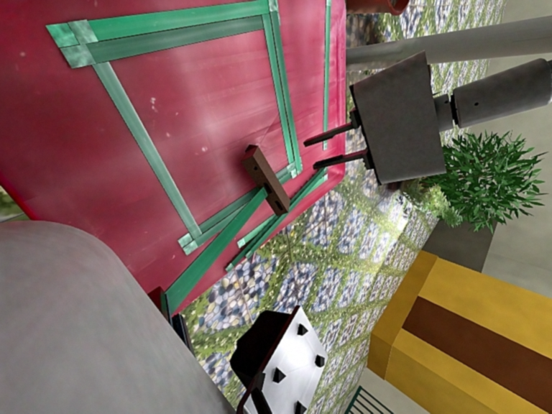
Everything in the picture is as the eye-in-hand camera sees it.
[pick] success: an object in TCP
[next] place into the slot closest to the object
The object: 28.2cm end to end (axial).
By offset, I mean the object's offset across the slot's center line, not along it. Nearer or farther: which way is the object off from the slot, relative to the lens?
Farther

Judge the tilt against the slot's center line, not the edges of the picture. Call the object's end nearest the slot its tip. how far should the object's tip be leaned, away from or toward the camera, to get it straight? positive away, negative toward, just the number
-10°

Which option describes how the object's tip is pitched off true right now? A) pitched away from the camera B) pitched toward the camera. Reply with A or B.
A

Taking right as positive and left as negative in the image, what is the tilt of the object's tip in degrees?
10°
